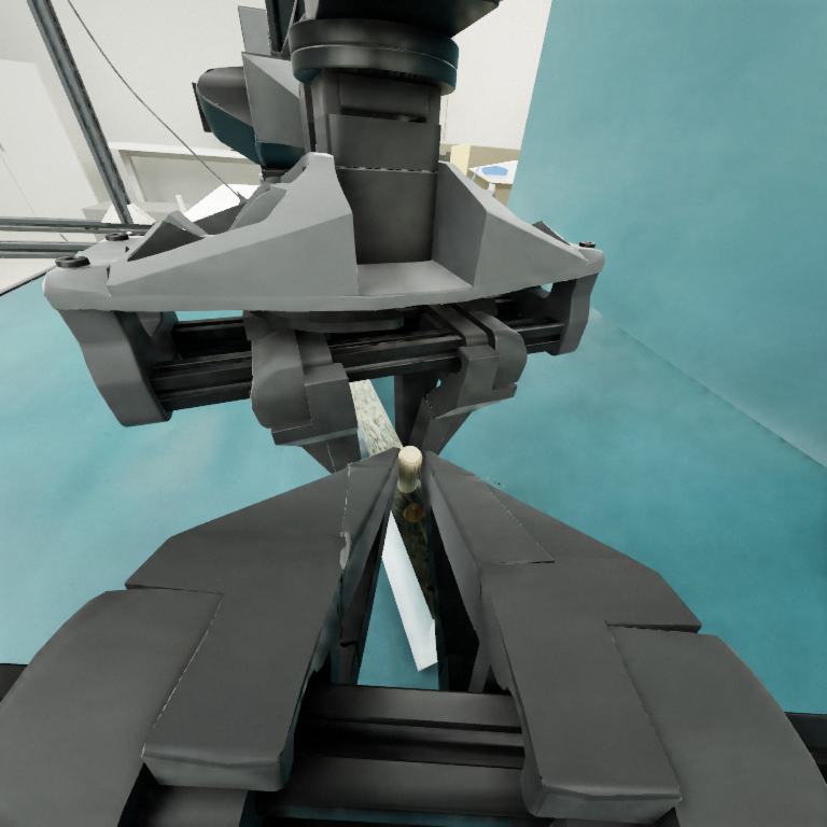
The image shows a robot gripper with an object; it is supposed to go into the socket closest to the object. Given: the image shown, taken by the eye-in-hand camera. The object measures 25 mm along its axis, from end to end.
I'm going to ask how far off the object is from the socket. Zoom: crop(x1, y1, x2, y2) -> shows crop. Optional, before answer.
crop(320, 380, 480, 540)
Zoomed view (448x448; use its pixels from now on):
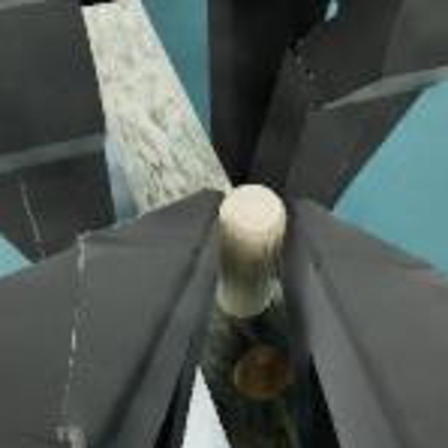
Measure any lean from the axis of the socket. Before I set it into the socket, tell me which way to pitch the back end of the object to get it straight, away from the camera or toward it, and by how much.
Away from the camera by 13.6°
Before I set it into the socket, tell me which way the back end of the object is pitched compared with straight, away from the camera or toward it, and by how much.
Toward the camera by 13.6°
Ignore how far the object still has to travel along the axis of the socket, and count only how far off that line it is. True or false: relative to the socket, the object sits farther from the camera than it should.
True
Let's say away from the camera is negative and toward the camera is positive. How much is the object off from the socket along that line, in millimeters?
-9 mm
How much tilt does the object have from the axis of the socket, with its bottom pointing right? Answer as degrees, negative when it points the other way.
-1.3
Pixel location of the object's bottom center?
(242, 296)
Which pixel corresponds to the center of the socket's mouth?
(263, 372)
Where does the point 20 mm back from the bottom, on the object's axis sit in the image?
(251, 225)
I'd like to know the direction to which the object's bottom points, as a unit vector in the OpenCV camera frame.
[-0.07, 0.60, 0.80]
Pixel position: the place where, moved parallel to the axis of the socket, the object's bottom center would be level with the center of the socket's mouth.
(241, 310)
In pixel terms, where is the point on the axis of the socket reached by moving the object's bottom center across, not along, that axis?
(265, 357)
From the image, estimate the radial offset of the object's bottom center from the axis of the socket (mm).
10 mm
